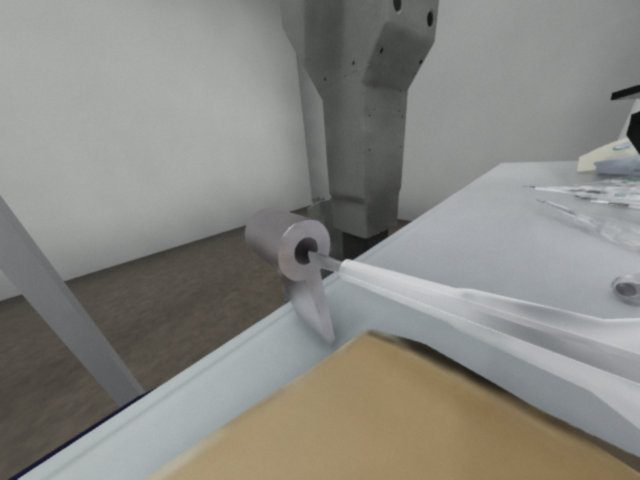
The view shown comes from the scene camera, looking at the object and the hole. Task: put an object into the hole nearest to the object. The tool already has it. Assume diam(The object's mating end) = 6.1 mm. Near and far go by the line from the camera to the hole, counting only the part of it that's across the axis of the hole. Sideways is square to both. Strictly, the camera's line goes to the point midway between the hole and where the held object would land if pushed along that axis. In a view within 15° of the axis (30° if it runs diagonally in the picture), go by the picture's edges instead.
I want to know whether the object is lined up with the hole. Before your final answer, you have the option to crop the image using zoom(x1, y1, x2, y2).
zoom(220, 160, 420, 360)
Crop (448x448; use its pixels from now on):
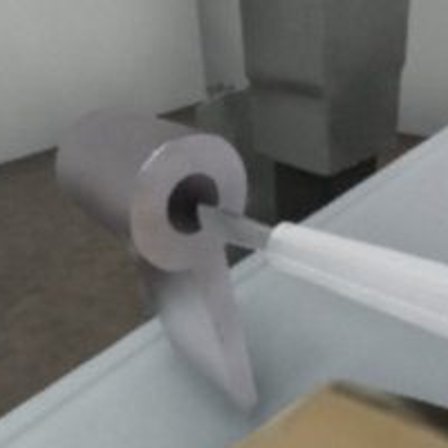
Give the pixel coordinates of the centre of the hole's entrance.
(194, 204)
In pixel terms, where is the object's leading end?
(201, 217)
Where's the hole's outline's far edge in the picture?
(214, 215)
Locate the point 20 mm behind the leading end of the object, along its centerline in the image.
(303, 251)
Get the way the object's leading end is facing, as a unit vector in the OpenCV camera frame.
[-0.65, -0.14, 0.75]
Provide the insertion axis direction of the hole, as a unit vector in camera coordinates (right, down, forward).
[-0.63, -0.26, 0.73]
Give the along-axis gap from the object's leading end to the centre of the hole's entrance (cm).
1.30
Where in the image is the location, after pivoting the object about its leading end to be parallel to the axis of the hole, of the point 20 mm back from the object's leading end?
(300, 269)
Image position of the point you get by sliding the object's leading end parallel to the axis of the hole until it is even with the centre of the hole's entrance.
(157, 193)
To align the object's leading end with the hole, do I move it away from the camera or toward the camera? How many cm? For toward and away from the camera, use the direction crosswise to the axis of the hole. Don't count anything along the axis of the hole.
0.87 cm away
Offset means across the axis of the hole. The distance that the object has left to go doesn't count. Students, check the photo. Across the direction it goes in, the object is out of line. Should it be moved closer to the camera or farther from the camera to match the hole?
Farther
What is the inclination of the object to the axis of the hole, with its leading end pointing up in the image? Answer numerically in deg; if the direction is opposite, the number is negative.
-6
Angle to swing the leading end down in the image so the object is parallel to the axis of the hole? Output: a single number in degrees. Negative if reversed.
-6
